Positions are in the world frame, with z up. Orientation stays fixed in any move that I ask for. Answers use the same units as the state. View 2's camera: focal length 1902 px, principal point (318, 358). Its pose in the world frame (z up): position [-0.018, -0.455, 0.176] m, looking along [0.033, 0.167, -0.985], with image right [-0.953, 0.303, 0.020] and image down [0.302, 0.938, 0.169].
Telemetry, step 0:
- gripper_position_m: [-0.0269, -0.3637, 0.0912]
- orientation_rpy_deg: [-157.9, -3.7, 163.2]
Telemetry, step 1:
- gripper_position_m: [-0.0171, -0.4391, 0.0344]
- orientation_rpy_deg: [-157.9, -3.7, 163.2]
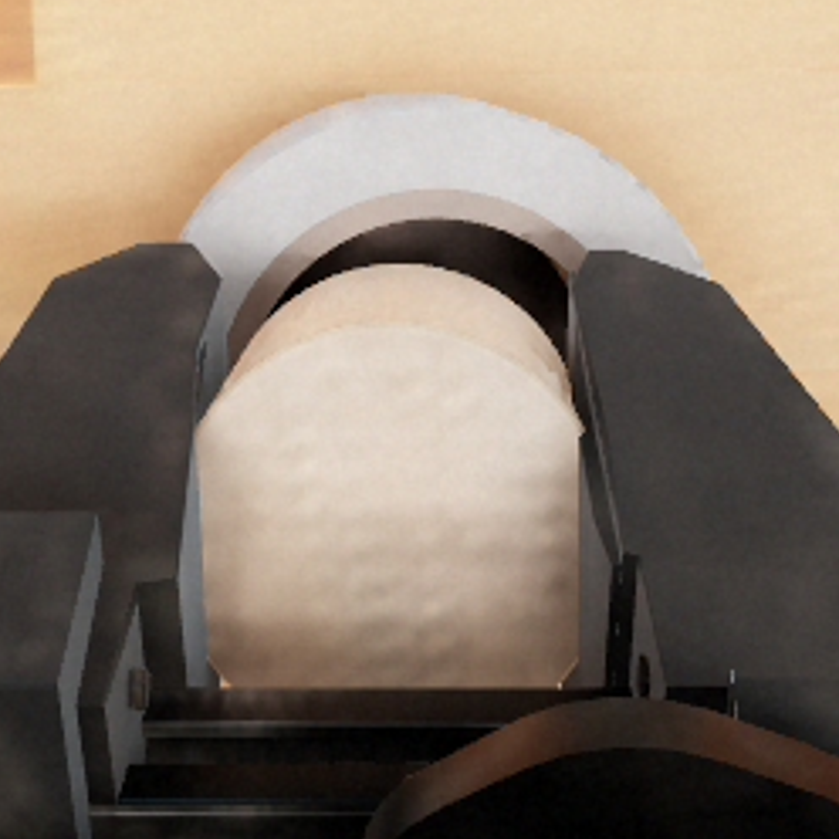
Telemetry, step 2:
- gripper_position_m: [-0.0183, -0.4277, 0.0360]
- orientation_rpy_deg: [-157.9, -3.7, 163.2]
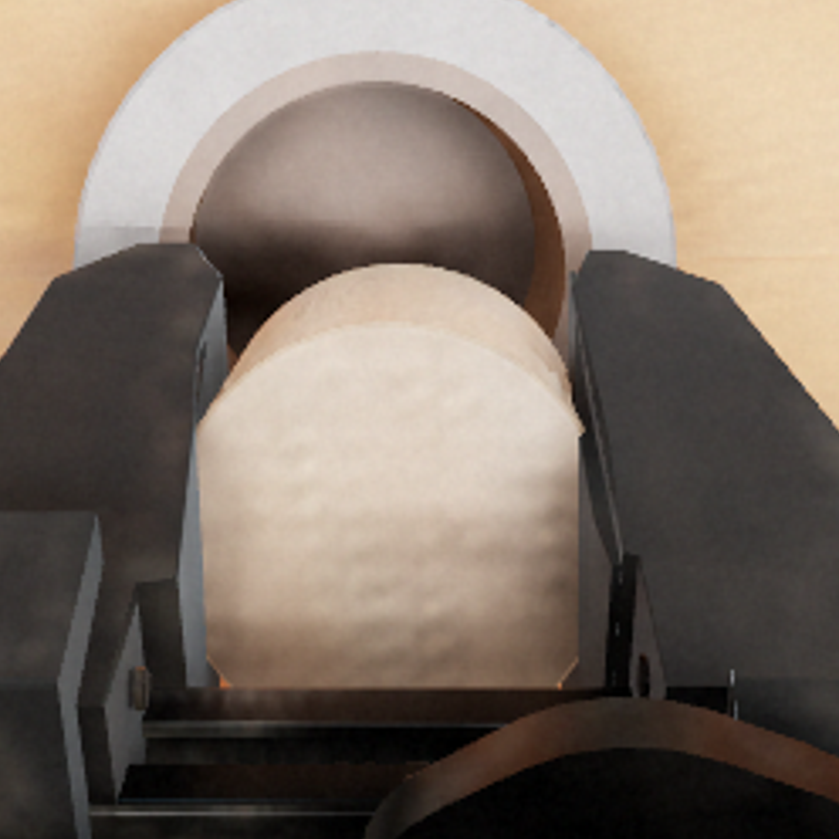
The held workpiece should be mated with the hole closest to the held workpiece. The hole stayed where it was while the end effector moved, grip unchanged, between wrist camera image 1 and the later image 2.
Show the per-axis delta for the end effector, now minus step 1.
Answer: [-0.0012, 0.0114, 0.0016]
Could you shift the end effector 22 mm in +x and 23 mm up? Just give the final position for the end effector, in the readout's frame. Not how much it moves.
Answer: [0.0037, -0.4277, 0.0590]
